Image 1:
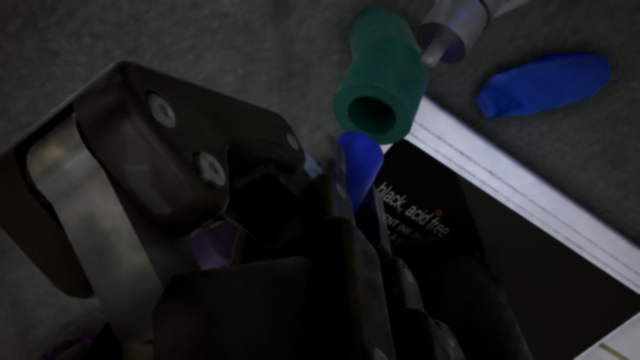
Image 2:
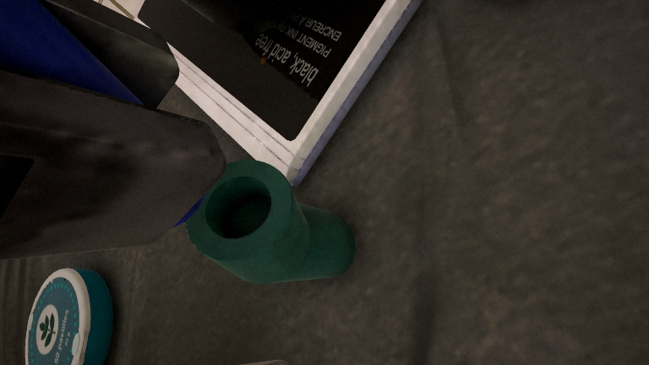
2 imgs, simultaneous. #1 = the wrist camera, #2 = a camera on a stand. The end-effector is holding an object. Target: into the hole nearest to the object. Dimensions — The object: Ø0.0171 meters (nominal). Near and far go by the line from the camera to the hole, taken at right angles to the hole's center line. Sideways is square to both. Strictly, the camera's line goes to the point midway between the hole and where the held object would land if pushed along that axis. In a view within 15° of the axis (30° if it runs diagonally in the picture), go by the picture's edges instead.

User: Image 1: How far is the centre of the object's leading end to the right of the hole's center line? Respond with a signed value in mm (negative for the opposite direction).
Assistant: 0.8
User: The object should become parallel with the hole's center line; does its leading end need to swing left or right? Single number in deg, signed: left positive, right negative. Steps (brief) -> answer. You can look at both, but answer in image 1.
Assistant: Leading end at (358, 151)
10 mm back along its center line: (347, 171)
If it were straight, that would be at (349, 174)
The difference has a component of 2.7 px left
At about 3.21 px/mm, that's 2.7 / 3.21 = 0.8 mm
Its back end leans asin(0.8 / 10) = 5° that way, so its leading end points right
Answer: 5
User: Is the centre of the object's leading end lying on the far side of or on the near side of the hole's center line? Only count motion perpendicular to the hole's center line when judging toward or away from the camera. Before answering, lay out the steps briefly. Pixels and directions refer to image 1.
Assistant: Image 1: leading end at (358, 151), hole at (371, 115)
Image 2: leading end at (165, 188), hole at (238, 205)
Let g be the gap along the axis, d the offset away from image 1's camera, and s the offset to the right in image 1
s ≈ 0.8 mm
In image 1 it looks 12.0 mm out along the axis: 0.72 g + 0.69 d = 12.0
In image 2 it looks -8.4 mm across the axis (right is positive): 0.92 d - 0.38 s = -8.4
Solving: g = 25.1 mm, d = -8.8 mm
Answer: Near side
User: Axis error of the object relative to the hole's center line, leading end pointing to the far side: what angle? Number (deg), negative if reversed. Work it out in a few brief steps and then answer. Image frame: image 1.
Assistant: Leading end at (358, 151)
10 mm back along its center line: (347, 171)
If it were straight, that would be at (349, 174)
The difference has a component of 1.5 px to the near side
At about 1.97 px/mm, that's 1.5 / 1.97 = 0.8 mm
Its back end leans asin(0.8 / 10) = 5° that way, so its leading end points to the far side
Answer: 5
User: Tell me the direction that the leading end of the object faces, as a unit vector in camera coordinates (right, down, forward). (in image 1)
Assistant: [0.40, -0.66, 0.64]
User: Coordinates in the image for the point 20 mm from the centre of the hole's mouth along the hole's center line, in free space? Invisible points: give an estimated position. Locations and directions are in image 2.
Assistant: (205, 167)
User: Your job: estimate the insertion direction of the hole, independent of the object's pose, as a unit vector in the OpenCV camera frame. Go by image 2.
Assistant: [0.13, 0.48, 0.87]
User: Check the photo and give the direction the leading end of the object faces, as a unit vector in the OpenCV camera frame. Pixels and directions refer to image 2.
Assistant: [0.09, 0.38, 0.92]
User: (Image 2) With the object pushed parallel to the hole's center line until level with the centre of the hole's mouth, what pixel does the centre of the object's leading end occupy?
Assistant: (217, 233)
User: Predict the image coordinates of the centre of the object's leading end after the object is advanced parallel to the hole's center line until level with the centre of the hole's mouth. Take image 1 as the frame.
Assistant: (380, 100)
